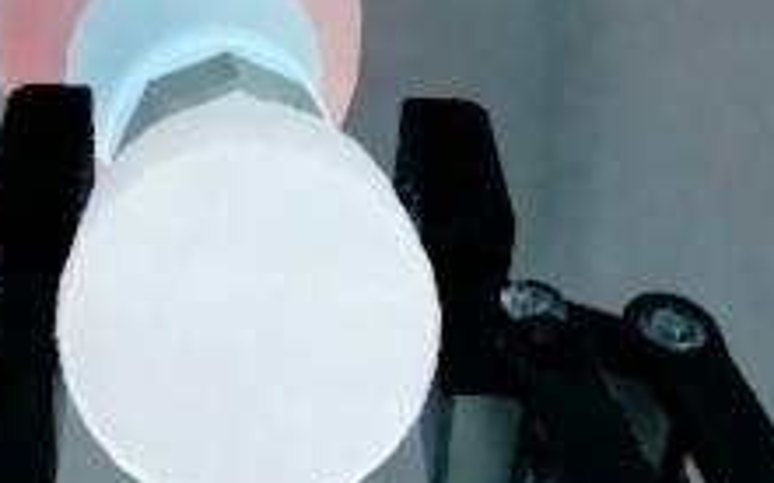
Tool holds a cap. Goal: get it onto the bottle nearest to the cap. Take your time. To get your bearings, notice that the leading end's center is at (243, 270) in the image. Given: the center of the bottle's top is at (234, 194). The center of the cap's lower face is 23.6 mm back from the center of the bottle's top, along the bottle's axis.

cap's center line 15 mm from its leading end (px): (247, 322)
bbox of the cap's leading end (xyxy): [73, 99, 415, 440]
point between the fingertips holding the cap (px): (243, 185)
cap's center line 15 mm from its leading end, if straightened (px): (265, 337)
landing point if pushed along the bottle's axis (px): (218, 190)
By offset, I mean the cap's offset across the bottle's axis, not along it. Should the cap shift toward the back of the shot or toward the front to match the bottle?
Toward the back
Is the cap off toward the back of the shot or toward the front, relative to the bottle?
Toward the front
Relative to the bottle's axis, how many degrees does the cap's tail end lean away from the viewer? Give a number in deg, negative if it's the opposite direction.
-6
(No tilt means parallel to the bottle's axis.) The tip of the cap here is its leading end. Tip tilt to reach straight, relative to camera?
6° toward the camera.
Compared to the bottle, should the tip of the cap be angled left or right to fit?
Left.
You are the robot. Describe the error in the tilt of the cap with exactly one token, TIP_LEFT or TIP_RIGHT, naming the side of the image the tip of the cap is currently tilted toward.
TIP_RIGHT
